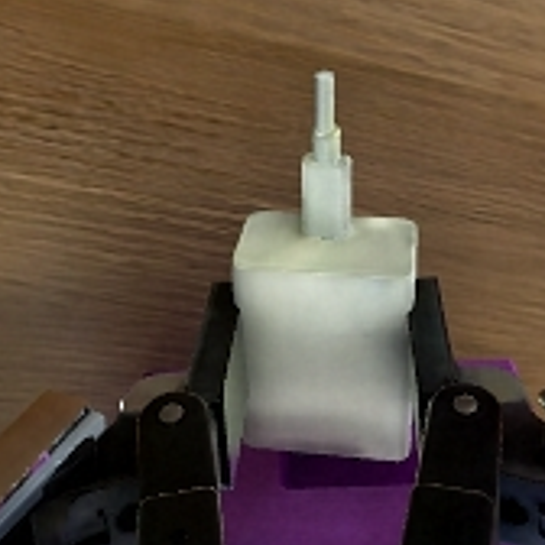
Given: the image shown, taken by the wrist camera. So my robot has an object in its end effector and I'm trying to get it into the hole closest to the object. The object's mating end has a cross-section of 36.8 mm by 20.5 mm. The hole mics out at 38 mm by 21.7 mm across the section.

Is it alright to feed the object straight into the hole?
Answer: No. Tilt the object's rear end 13° farther from the camera, pivoting on its leading end. Twist it 10° counterclockwise, as seen from its rear end. Move the object 6.9 mm right and 1.7 mm farther from the camera. Then slide it straight in.

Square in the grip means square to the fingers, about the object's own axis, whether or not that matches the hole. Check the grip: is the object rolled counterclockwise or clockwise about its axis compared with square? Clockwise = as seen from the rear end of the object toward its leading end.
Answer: Clockwise
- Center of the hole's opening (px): (360, 455)
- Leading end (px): (330, 449)
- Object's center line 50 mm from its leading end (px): (326, 268)
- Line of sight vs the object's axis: 43°
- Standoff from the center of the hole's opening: 2.7 mm
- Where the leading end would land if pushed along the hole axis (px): (330, 460)
